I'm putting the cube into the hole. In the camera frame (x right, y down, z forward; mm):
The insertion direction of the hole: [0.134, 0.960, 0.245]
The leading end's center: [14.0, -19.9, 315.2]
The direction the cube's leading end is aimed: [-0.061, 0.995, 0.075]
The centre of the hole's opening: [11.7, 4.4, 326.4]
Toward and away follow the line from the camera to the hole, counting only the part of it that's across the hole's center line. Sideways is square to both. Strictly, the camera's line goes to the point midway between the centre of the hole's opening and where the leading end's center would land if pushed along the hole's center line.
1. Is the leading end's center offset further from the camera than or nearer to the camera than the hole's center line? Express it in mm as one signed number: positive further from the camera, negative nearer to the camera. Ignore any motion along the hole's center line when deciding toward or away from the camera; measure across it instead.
-5
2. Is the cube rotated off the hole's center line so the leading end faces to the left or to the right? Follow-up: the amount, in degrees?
11° left
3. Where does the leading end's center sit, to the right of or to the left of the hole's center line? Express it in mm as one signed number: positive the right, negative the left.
6
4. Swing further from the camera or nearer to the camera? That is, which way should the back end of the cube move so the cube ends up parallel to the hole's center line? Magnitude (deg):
10° nearer
